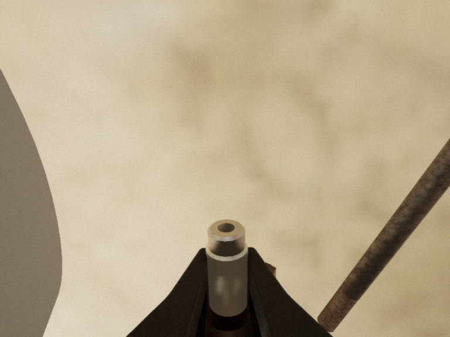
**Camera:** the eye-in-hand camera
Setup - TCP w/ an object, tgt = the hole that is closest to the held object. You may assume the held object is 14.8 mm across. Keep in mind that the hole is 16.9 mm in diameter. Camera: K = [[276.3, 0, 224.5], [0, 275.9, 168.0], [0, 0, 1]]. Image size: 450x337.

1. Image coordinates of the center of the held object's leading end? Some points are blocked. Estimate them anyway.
(228, 304)
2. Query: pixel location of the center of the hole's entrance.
(227, 311)
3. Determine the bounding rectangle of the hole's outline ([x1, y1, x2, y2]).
[205, 294, 249, 331]
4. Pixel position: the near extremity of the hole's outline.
(227, 331)
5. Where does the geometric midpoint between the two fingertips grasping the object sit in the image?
(227, 259)
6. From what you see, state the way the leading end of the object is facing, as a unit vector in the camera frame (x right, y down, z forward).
[0.03, 0.94, 0.34]
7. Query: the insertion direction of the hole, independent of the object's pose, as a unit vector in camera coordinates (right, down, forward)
[0.01, 0.94, 0.34]
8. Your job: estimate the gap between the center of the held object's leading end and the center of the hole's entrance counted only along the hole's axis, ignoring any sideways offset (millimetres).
1.2 mm
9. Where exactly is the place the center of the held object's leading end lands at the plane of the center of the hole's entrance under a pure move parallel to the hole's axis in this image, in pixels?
(228, 306)
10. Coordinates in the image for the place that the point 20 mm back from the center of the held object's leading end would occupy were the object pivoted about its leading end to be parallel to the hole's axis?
(227, 261)
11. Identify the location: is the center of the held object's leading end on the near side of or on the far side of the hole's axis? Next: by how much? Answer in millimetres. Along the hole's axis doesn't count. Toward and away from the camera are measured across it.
far side, 2.0 mm
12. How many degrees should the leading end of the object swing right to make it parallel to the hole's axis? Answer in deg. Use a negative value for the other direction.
-0.8
